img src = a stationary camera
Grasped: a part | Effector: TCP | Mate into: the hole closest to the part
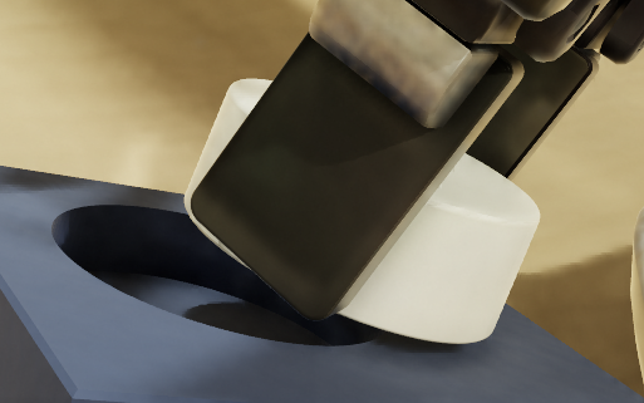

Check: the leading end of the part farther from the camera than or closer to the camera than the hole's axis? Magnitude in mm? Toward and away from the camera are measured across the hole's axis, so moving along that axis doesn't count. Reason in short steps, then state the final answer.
Leading end at [337, 258], hole at [220, 268]
Gap along the axis ≈ 4.4 mm
Pushed straight in, it lands at [328, 289]
Its miss has a component of 12.3 px farther from the camera
Scale that way ≈ 2.16 px/mm
Offset = 12.3 / 2.16 = 5.7 mm
Final answer: Farther, 5.7 mm

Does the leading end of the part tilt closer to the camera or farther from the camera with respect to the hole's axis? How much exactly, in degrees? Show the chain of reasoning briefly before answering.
Leading end at [337, 258]
10 mm back along its center line: [365, 190]
If it were straight, that would be at [358, 187]
The difference has a component of 0.4 px closer to the camera
At about 1.57 px/mm, that's 0.4 / 1.57 = 0.3 mm
Its rear end leans asin(0.3 / 10) = 2° that way, so its leading end points farther from the camera
Final answer: Farther, 2 degrees

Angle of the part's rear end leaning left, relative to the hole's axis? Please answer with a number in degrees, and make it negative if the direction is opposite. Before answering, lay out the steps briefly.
Leading end at [337, 258]
10 mm back along its center line: [365, 190]
If it were straight, that would be at [358, 187]
The difference has a component of 7.5 px right
At about 7.62 px/mm, that's 7.5 / 7.62 = 1.0 mm
Its rear end leans asin(1.0 / 10) = 6° that way, so its leading end points left
Final answer: -6

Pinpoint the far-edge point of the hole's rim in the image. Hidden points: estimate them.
[239, 227]

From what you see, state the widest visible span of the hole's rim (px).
350 px

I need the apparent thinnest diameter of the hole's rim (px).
102 px

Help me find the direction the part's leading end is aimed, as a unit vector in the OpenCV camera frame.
[-0.36, 0.92, 0.13]

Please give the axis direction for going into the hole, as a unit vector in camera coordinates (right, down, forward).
[-0.27, 0.96, 0.10]

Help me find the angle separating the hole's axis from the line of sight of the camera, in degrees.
74 degrees

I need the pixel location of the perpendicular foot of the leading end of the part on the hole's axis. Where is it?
[230, 237]
